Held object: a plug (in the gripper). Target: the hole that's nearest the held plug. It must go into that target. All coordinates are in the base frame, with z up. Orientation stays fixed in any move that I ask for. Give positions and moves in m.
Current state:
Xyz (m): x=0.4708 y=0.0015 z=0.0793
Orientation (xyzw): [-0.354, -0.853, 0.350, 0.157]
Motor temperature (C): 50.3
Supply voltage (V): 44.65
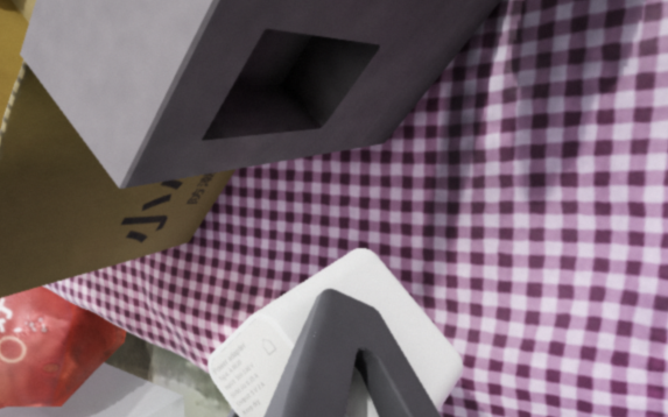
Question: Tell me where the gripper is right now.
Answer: x=0.4708 y=0.0015 z=0.0793
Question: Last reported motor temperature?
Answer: 50.3 C
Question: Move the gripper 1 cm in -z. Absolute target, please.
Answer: x=0.4708 y=0.0015 z=0.0693
